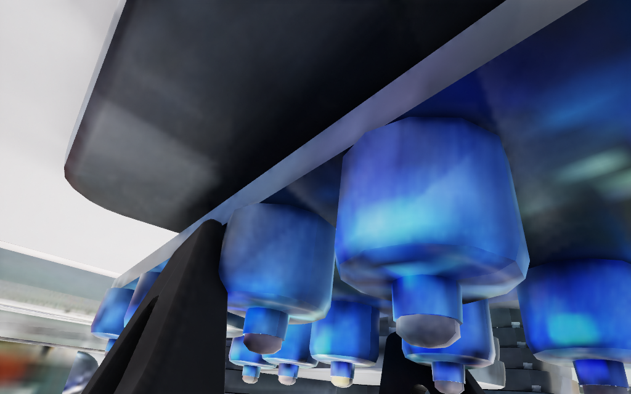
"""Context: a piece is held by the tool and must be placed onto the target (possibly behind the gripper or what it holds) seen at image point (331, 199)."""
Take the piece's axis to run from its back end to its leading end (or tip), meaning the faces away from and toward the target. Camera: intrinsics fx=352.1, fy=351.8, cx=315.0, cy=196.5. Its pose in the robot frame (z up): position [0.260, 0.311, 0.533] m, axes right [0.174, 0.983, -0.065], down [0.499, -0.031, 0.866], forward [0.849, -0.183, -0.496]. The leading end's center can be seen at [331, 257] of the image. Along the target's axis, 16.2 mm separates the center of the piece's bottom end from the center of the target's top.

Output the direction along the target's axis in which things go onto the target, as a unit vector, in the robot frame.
[0.00, 0.00, -1.00]

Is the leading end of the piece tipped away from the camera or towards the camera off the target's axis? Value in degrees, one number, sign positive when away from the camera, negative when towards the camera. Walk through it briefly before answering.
If it were straight, the piece would be seen about 70° from end-on
It's seen about 68° from end-on
Its back end leans 70 - 68 = 2° towards the camera, so its leading end points away from the camera
Answer: 2

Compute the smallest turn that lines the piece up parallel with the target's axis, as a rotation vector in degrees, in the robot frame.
[-3, 2, 0]

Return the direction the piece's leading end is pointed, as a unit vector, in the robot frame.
[0.04, 0.05, -1.00]

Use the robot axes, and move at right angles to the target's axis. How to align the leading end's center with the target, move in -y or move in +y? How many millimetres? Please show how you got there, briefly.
Move right ≈ -0.6 mm, along [0.15, 0.99, 0.00]
Move away from the camera ≈ 0.2 mm, along [0.99, -0.15, 0.00]
y: -0.6 × 0.99 + 0.2 × -0.15 = -0.6 mm
Answer: -y, 0.6 mm

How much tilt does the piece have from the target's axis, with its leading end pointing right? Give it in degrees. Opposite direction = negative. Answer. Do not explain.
3
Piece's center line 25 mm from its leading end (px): [320, 370]
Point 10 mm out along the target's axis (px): [329, 234]
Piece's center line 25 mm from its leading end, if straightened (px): [326, 371]
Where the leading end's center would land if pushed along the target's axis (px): [333, 199]
